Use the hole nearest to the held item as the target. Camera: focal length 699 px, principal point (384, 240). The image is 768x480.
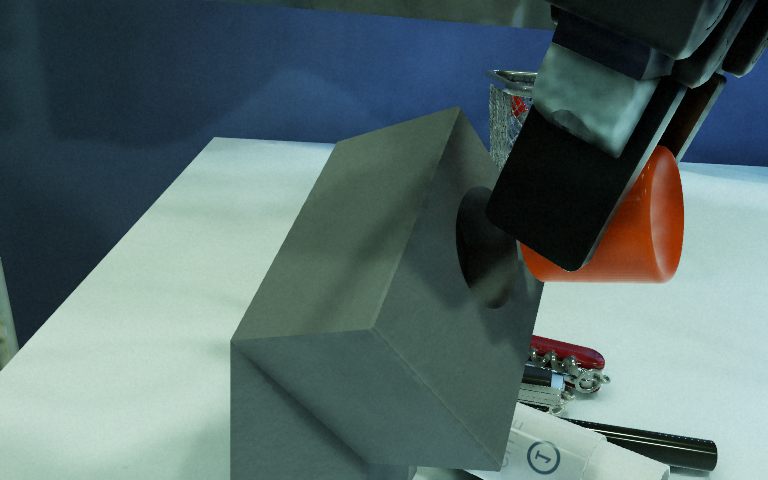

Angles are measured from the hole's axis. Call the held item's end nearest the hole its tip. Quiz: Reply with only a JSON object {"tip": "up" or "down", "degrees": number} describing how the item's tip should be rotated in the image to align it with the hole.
{"tip": "down", "degrees": 8}
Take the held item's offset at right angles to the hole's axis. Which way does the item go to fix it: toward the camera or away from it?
Away from the camera, 0.9 mm.
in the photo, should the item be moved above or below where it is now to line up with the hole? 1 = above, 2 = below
2
